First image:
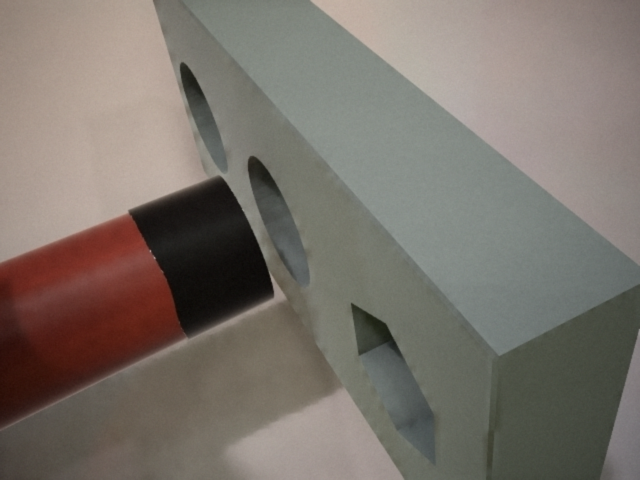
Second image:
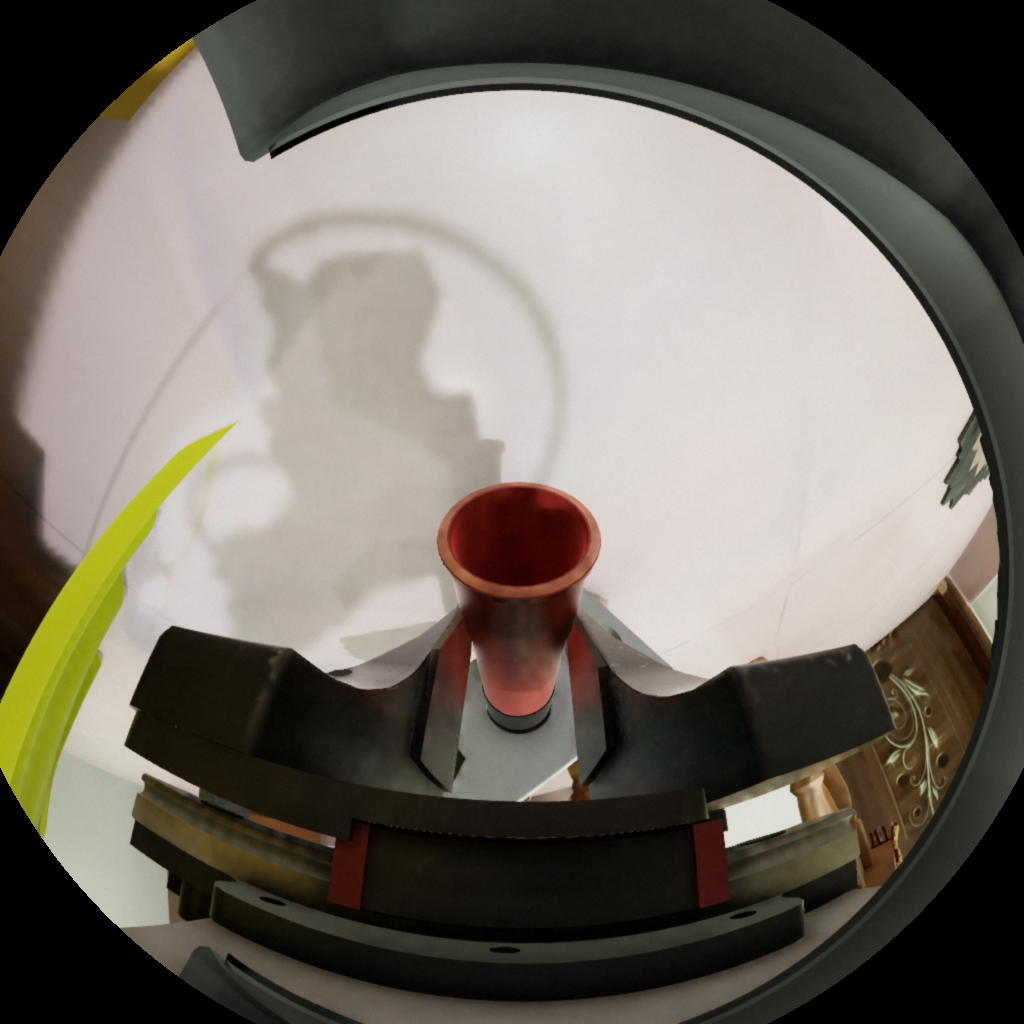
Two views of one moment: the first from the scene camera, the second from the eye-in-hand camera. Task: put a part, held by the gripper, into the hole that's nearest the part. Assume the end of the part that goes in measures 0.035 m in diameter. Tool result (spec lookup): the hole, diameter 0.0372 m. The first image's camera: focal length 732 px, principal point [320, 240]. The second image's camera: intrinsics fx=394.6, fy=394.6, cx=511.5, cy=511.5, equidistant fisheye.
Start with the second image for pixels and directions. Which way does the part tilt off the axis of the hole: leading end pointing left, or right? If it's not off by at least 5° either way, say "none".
none
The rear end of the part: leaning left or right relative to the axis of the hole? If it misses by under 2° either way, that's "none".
none
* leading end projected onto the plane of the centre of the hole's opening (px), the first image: [279, 222]
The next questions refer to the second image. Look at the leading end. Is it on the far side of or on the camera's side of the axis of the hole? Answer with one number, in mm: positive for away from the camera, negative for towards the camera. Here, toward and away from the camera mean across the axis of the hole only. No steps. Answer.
-1.7
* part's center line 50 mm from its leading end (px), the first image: [55, 320]
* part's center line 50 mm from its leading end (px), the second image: [518, 659]
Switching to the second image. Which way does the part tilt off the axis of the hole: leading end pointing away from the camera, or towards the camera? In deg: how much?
towards, 1°
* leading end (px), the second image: [518, 700]
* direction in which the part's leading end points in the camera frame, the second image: [0.01, 0.75, 0.66]
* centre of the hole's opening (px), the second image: [519, 703]
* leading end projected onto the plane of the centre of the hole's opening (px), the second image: [518, 705]
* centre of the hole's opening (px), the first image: [277, 222]
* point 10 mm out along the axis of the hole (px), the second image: [519, 697]
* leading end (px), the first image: [245, 237]
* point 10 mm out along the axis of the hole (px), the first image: [242, 237]
